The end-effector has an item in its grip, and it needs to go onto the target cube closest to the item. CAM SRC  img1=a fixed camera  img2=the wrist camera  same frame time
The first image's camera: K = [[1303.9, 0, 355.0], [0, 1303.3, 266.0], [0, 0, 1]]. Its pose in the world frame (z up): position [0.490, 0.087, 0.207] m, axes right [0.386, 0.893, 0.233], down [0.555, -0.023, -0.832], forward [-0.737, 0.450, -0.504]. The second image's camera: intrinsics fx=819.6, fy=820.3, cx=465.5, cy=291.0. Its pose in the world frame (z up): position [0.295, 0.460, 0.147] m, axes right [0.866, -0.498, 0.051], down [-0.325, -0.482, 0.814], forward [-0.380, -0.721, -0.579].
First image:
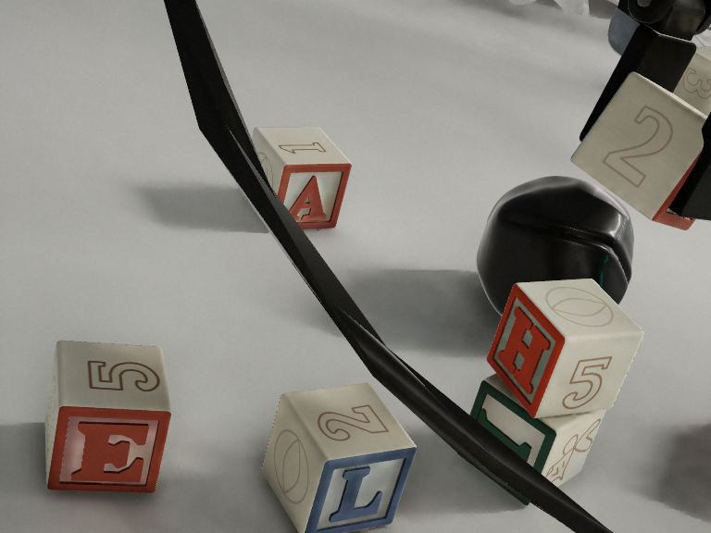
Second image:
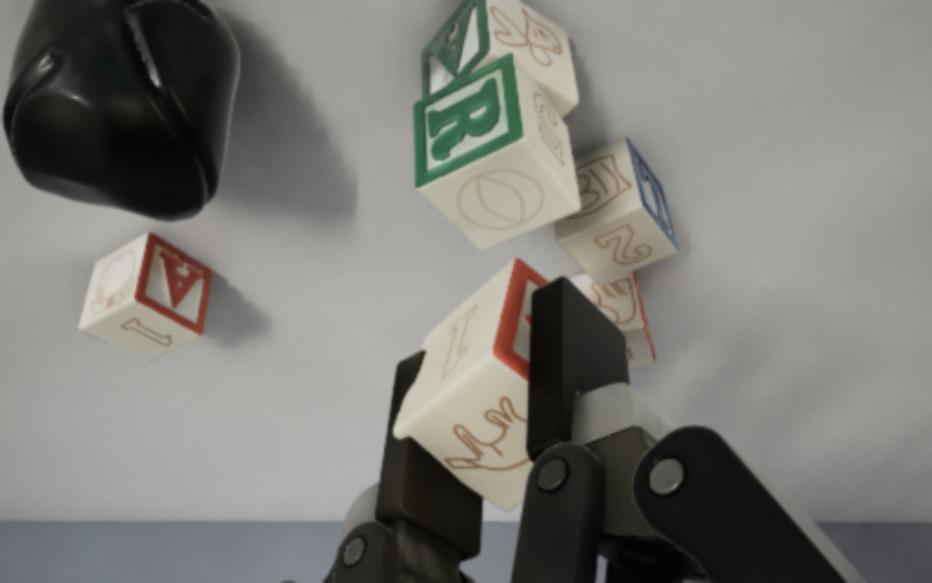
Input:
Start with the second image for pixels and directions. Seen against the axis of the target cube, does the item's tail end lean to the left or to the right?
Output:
Left
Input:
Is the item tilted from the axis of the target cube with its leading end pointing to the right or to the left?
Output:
Right
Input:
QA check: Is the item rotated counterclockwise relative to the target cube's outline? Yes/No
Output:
Yes
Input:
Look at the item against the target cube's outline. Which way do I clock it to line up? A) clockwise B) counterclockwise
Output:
A
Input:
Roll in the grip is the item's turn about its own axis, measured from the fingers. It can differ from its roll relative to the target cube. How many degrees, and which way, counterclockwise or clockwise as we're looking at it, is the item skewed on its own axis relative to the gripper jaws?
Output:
11 degrees counterclockwise
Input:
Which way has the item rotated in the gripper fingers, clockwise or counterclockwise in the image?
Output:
Counterclockwise
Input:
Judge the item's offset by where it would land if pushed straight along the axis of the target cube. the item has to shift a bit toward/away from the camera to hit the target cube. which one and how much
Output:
away, 1.0 mm
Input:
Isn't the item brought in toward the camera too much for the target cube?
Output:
Yes
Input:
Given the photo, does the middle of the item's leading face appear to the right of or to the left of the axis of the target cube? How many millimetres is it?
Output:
1.6 mm right
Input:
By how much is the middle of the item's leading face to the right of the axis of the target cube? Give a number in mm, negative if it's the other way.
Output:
1.6
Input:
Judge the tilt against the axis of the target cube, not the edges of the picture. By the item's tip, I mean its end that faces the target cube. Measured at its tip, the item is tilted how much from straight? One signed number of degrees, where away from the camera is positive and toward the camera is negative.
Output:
+19°
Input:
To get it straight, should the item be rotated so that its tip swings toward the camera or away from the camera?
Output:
Toward the camera
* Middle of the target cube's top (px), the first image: (579, 306)
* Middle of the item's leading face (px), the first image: (628, 196)
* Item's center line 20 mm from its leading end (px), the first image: (669, 138)
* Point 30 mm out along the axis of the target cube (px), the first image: (612, 221)
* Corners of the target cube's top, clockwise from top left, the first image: (512, 281), (592, 276), (647, 332), (564, 339)
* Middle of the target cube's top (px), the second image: (500, 200)
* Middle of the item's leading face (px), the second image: (521, 336)
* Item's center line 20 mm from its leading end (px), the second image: (508, 403)
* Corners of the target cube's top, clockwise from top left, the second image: (412, 189), (523, 135), (583, 211), (480, 255)
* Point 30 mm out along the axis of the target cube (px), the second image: (510, 303)
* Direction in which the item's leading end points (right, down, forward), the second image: [0.18, -0.60, 0.78]
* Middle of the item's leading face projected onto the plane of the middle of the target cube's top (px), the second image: (506, 197)
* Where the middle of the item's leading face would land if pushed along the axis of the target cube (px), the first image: (583, 310)
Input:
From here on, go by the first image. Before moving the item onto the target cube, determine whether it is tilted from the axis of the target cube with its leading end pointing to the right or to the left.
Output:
Left
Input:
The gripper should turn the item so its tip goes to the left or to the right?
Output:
So the tip goes to the right.
